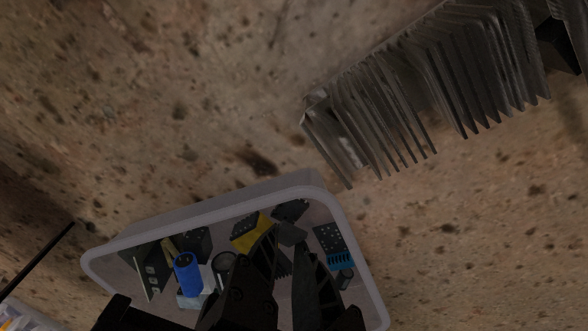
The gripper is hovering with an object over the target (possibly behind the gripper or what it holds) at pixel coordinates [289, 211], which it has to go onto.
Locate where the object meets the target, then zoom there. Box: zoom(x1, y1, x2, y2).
zoom(240, 170, 340, 270)
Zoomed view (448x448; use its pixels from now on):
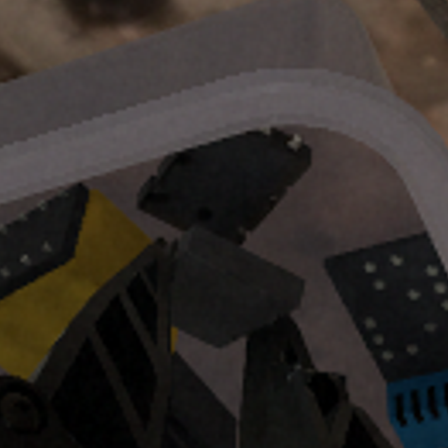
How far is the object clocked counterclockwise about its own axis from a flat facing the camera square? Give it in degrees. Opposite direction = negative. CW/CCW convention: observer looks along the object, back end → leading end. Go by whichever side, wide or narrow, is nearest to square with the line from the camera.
-21
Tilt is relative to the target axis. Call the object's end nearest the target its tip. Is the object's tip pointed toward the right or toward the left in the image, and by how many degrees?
Toward the right, 9°
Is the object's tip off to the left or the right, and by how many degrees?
The right, 9°
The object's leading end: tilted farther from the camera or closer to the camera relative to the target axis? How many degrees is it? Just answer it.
closer, 18°
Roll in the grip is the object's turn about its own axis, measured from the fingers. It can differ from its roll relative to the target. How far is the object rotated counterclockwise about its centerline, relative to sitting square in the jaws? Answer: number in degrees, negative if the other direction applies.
0
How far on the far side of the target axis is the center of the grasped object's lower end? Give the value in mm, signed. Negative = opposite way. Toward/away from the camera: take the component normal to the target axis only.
1.6
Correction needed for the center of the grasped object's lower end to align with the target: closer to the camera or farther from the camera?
closer
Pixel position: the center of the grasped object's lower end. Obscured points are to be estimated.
(213, 275)
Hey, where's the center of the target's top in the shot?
(221, 188)
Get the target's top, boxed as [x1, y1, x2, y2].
[134, 112, 313, 258]
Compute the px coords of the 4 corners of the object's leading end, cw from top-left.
(126, 272), (195, 222), (306, 279), (228, 322)
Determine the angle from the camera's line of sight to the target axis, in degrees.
43°
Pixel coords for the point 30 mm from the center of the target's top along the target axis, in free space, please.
(204, 327)
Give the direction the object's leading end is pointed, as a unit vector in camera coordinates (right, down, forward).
[0.25, -0.74, 0.62]
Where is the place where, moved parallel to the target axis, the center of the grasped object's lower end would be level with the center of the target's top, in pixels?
(222, 195)
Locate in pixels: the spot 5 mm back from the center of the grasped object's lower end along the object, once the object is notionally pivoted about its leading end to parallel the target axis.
(210, 300)
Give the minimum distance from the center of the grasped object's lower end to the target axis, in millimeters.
1.7 mm
